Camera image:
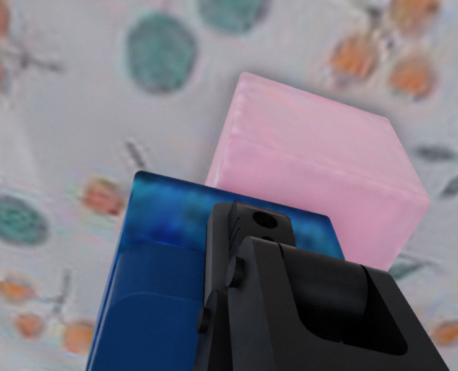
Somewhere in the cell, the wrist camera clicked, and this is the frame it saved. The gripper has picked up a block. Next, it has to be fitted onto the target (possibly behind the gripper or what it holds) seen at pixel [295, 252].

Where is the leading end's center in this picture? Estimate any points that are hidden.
x=207, y=268
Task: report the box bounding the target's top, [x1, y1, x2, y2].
[177, 139, 435, 339]
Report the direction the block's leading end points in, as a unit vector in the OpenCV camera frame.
[-0.07, -0.52, 0.85]
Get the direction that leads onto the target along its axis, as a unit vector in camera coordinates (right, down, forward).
[0.06, -0.52, 0.85]
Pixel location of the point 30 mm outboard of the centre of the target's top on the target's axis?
x=299, y=316
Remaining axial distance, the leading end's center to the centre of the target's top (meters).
0.0110 m
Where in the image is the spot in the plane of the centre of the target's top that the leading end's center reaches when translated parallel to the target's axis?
x=211, y=247
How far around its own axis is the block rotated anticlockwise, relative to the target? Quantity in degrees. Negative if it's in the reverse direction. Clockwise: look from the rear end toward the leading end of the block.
-1
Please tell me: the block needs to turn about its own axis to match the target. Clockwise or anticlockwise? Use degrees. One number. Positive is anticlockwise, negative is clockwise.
+1
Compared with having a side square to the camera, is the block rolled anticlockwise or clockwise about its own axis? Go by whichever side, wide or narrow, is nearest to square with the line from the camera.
Clockwise
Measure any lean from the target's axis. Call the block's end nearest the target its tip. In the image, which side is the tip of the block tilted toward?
Left
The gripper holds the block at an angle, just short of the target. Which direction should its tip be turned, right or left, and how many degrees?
Right, 8 degrees
